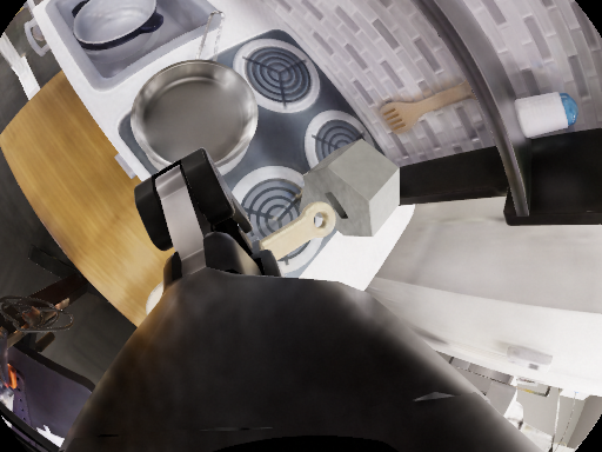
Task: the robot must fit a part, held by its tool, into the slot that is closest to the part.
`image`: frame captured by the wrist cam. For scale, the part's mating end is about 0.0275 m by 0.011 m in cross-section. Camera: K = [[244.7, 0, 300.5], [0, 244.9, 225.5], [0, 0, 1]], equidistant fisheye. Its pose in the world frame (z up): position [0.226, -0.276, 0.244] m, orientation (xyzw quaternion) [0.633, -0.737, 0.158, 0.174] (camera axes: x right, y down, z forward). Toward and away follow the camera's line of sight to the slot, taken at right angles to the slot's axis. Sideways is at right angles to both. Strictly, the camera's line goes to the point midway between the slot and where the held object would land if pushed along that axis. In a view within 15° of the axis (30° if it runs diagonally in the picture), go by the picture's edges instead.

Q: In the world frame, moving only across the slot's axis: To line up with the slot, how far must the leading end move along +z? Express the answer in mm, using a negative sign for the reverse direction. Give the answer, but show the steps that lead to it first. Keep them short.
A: Move toward the bottom of the picture ≈ -0.5 mm, along [-0.80, -0.49, 0.35]
Move to the far side ≈ 9.5 mm, along [-0.30, -0.18, -0.94]
z: -0.5 × 0.35 + 9.5 × -0.94 = -9.1 mm
Answer: -9.1

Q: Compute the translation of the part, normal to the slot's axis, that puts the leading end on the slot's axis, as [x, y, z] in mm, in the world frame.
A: [-2.4, -1.5, -9.1]

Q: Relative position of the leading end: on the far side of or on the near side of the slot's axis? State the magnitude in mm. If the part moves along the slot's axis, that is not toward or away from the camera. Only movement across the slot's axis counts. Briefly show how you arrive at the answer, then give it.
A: Leading end at [331, 211], slot at [336, 205]
Gap along the axis ≈ 12.7 mm
Pushed straight in, it lands at [341, 202]
Its miss has a component of 5.8 px to the near side
Scale that way ≈ 0.61 px/mm
Offset = 5.8 / 0.61 = 9.5 mm
Answer: near side, 9.5 mm

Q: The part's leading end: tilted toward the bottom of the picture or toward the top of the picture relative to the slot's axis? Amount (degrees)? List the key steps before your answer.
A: Leading end at [331, 211]
50 mm back along its center line: [279, 242]
If it were straight, that would be at [288, 254]
The difference has a component of 14.3 px toward the top of the picture
At about 1.38 px/mm, that's 14.3 / 1.38 = 10.4 mm
Its tail end leans asin(10.4 / 50) = 12° that way, so its leading end points toward the bottom of the picture
Answer: down, 12°

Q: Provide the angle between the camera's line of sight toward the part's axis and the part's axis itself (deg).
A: 62°

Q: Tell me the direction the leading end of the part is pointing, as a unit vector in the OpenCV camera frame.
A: [0.81, -0.48, 0.35]

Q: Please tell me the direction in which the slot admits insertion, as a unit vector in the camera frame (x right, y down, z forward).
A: [0.68, -0.64, 0.36]
